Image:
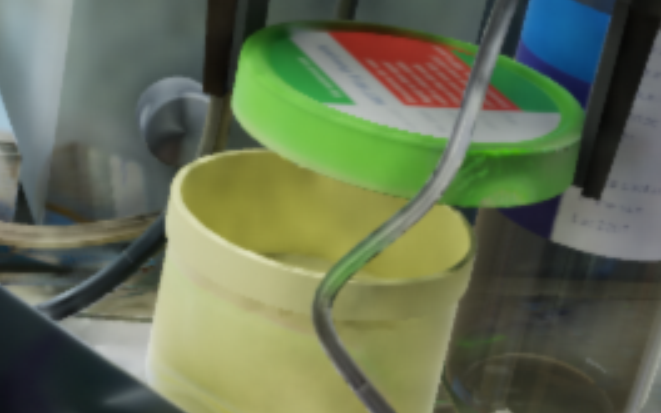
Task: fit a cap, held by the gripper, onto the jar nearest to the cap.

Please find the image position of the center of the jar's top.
(328, 211)
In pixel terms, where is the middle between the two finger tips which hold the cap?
(411, 127)
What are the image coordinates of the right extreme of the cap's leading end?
(575, 170)
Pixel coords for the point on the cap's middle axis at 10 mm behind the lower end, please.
(417, 88)
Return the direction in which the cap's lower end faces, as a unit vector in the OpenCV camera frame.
[-0.25, 0.88, 0.40]
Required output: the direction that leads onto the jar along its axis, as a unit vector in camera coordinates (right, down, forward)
[-0.26, 0.88, 0.39]
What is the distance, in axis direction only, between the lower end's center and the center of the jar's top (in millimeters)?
22.9
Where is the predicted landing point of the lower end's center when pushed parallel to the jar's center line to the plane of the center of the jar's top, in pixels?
(384, 233)
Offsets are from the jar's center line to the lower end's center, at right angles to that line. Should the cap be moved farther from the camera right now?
Yes
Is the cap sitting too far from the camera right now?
No
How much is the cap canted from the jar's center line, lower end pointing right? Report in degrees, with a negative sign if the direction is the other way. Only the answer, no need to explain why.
0.7
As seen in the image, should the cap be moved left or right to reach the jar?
Left
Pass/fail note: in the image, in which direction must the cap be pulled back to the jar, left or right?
Left
